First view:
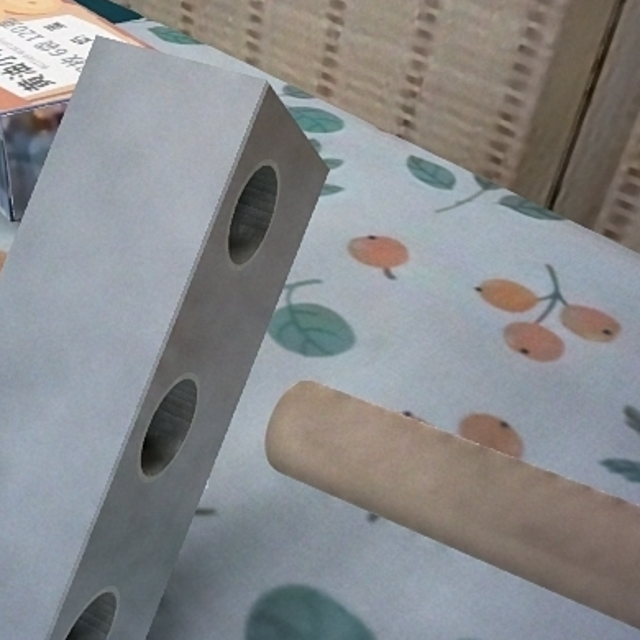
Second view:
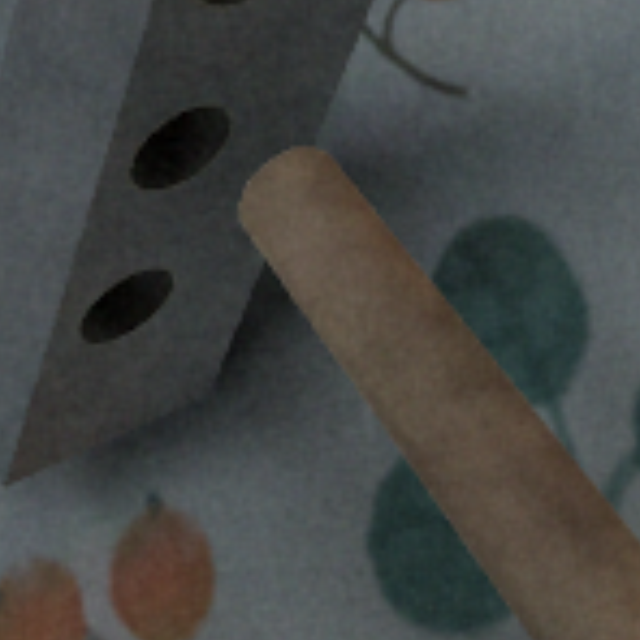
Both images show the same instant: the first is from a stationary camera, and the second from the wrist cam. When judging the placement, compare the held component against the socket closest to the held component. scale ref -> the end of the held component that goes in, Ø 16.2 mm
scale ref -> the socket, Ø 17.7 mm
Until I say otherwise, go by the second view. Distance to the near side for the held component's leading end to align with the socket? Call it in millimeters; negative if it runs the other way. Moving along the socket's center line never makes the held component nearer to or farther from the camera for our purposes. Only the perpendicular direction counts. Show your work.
The second view: leading end at (273, 172), socket at (182, 148)
The first view: leading end at (273, 417), socket at (170, 427)
Let g be the gap along the axis, d the offset away from the second view's camera, and s the offset to the right in the second view
s ≈ 8.9 mm
In the second view it looks 10.7 mm out along the axis: 0.86 g + 0.51 d - 0.01 s = 10.7
In the first view it looks -8.8 mm across the axis (down is positive): 0.7 d - 0.72 s = -8.8
Solving: g = 14.6 mm, d = -3.4 mm
Final answer: -3.4
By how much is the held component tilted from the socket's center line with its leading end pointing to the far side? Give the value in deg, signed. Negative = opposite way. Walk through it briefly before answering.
Leading end at (273, 172)
50 mm back along its center line: (494, 466)
If it were straight, that would be at (493, 469)
The difference has a component of 2.2 px to the near side
At about 2.0 px/mm, that's 2.2 / 2.0 = 1.1 mm
Its rear end leans asin(1.1 / 50) = 1° that way, so its leading end points to the far side
Final answer: 1
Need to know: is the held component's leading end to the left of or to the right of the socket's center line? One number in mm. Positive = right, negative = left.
8.9
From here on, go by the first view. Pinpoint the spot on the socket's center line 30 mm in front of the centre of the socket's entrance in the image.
(333, 503)
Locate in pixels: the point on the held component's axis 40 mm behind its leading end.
(513, 515)
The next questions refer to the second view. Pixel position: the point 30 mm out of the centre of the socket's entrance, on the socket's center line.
(287, 300)
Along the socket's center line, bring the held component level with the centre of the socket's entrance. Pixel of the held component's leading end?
(222, 103)
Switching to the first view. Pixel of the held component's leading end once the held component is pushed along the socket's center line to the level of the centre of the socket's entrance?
(198, 384)
